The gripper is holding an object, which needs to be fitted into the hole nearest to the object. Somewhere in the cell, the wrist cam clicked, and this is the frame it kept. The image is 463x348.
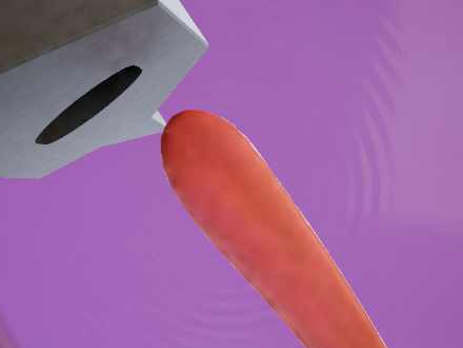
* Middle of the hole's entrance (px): (88, 106)
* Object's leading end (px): (174, 114)
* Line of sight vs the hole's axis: 67.4°
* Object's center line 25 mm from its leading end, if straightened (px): (243, 218)
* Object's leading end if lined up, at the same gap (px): (113, 143)
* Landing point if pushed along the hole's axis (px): (151, 79)

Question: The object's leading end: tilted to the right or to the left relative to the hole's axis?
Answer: Left

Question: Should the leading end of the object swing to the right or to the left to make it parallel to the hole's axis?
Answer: Right

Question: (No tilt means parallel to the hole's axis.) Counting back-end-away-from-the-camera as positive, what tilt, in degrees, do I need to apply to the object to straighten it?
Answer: -5.4 degrees

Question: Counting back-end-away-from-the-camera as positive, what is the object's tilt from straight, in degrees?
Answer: 5.4 degrees

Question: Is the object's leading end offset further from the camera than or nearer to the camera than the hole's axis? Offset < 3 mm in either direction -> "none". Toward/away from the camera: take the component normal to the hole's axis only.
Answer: Further

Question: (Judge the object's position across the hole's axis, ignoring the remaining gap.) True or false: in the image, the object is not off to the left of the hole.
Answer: True

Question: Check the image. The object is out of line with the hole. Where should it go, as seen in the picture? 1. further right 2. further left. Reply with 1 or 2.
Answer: 2
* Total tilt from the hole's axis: 5.7°
